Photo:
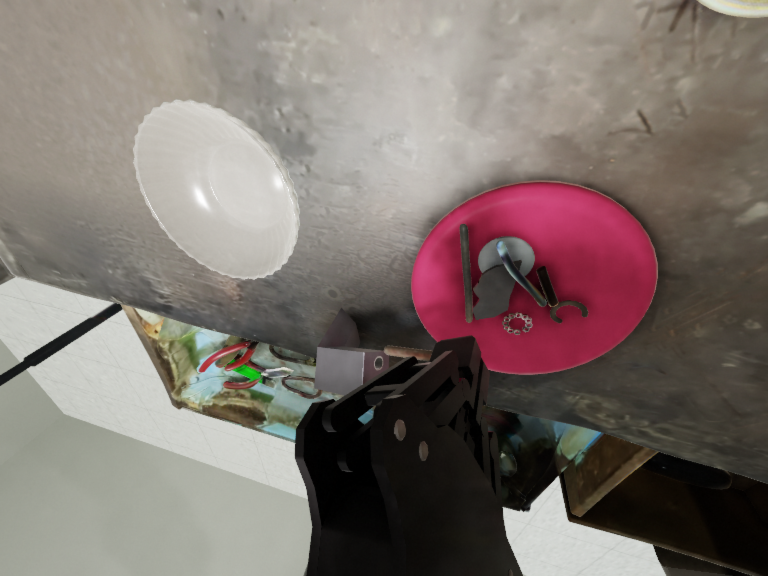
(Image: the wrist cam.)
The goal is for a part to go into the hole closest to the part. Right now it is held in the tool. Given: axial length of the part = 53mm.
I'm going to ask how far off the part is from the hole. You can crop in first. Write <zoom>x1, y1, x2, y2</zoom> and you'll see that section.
<zoom>320, 310, 430, 420</zoom>
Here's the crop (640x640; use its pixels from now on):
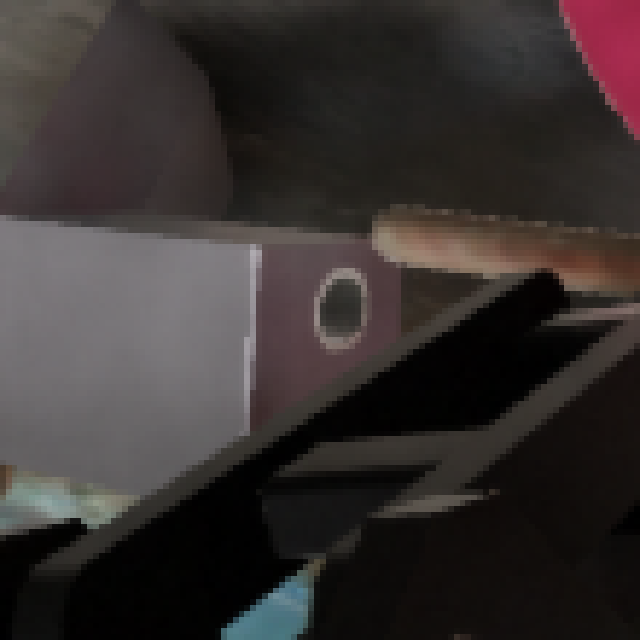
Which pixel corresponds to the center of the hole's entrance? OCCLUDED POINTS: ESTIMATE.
(342, 309)
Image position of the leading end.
(379, 231)
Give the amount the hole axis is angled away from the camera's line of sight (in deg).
52°
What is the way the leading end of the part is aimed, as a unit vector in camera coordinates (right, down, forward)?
[-0.70, 0.05, 0.71]
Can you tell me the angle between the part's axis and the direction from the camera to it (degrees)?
45°
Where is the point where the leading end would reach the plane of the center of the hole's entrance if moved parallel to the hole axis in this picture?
(295, 223)
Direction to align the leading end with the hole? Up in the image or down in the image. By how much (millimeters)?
down, 7.6 mm
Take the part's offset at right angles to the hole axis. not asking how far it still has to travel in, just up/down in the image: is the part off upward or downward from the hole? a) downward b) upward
b
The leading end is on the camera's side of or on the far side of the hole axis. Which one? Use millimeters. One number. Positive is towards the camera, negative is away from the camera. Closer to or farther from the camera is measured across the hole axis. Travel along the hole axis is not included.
8.7
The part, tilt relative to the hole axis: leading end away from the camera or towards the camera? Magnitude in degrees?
away, 8°
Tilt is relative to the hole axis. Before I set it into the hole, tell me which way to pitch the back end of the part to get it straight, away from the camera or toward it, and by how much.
Away from the camera by 8°
